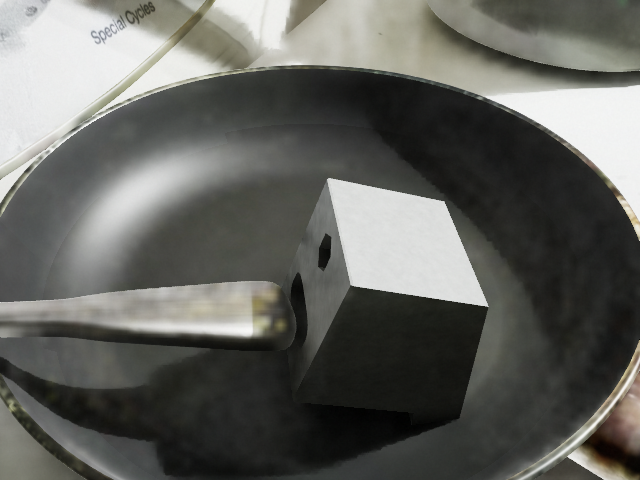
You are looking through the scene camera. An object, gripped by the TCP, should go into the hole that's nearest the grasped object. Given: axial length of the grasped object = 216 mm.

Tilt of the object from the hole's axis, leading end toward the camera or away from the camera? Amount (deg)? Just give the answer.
2.8° away

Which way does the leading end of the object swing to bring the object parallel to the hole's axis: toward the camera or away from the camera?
Toward

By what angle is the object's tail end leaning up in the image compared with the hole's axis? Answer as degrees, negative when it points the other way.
-8.2

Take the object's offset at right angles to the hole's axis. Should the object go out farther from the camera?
No

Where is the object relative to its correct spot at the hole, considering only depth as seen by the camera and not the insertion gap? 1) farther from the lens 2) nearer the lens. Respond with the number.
1
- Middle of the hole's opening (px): (298, 309)
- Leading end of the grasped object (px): (293, 314)
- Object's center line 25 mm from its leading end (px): (206, 316)
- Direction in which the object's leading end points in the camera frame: [0.93, 0.02, 0.36]
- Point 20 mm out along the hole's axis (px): (229, 299)

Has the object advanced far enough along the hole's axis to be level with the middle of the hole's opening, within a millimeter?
Yes
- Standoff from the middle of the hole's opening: 0.8 mm
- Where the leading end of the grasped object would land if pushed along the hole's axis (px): (296, 315)
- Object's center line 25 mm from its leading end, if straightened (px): (206, 303)
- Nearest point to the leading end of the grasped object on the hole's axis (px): (296, 309)
